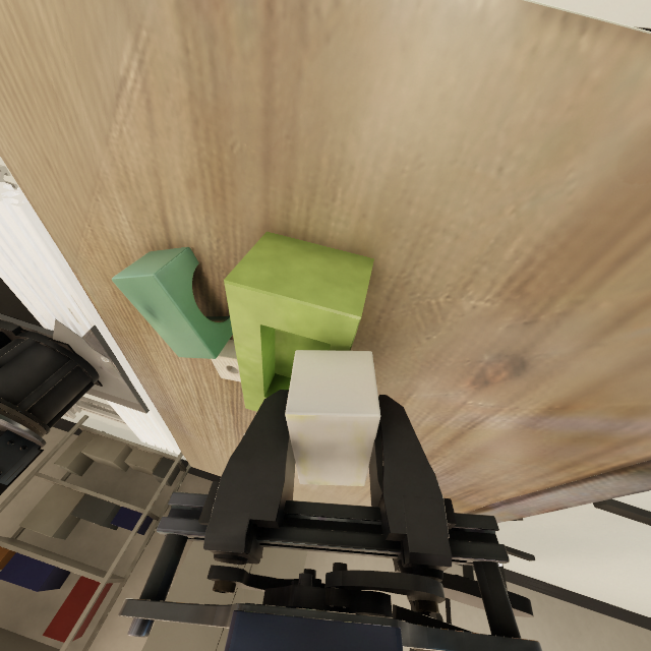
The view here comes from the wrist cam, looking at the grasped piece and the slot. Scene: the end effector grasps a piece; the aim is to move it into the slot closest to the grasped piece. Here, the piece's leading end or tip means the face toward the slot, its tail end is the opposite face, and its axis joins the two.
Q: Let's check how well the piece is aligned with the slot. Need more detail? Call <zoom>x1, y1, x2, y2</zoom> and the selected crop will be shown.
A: <zoom>210, 160, 570, 520</zoom>
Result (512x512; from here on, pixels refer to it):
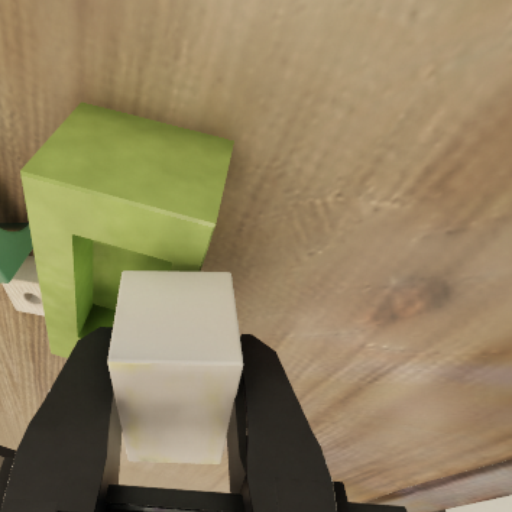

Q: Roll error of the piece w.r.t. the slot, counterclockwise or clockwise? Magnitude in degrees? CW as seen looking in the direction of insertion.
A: Counterclockwise, 9.2 degrees

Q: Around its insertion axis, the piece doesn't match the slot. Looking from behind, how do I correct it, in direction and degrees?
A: Clockwise by 9.2°

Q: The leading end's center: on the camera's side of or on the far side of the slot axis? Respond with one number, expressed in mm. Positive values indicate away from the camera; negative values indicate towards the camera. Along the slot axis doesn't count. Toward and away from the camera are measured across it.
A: -5.2

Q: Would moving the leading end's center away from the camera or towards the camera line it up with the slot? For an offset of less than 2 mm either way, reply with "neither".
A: Away

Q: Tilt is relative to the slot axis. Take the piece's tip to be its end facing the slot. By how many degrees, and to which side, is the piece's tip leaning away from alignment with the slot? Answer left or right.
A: 11.0 degrees, left

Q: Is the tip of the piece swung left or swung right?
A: It's swung left.

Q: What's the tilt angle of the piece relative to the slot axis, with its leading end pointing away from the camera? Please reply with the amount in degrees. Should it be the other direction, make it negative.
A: 5.6

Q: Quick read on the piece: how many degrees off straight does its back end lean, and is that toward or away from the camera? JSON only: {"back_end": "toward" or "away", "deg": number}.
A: {"back_end": "toward", "deg": 5.6}

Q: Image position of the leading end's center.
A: x=175, y=334

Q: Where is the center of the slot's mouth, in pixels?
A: x=116, y=306

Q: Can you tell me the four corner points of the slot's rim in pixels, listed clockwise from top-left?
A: x=71, y=233, x=172, y=262, x=149, y=359, x=77, y=337

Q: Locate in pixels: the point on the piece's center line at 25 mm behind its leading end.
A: x=174, y=410

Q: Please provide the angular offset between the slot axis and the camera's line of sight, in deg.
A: 58.4 degrees

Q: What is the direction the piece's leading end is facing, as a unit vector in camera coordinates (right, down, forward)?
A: [0.03, -0.66, 0.75]

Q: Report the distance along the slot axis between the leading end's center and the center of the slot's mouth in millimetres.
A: 6.1 mm

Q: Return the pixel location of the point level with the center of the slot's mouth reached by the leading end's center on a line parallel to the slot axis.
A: x=179, y=318

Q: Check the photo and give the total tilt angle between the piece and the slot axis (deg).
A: 12.3 degrees
